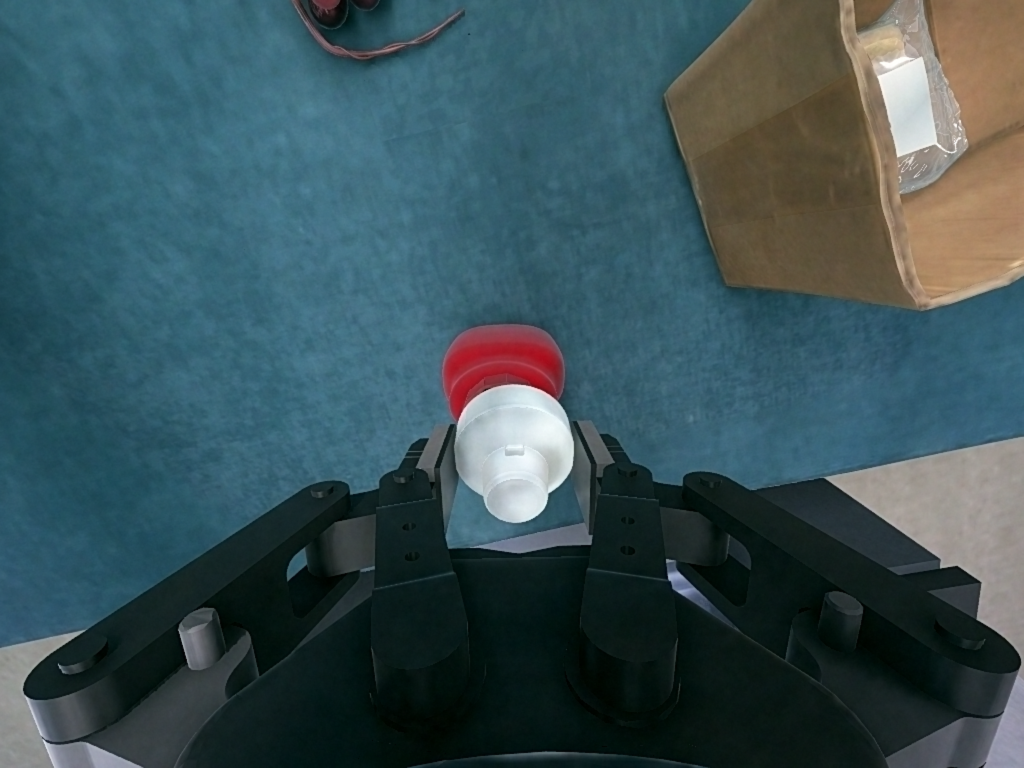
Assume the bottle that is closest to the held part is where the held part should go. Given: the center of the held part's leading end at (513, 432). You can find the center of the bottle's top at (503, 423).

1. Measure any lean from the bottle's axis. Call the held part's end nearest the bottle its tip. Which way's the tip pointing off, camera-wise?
Toward the camera.
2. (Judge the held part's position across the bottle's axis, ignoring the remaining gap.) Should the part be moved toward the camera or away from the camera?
away from the camera
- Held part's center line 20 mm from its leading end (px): (514, 467)
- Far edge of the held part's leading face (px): (514, 476)
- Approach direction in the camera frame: [-0.02, -0.28, 0.96]
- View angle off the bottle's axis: 21°
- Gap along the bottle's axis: 17.3 mm
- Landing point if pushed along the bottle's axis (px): (512, 416)
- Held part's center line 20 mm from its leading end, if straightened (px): (514, 456)
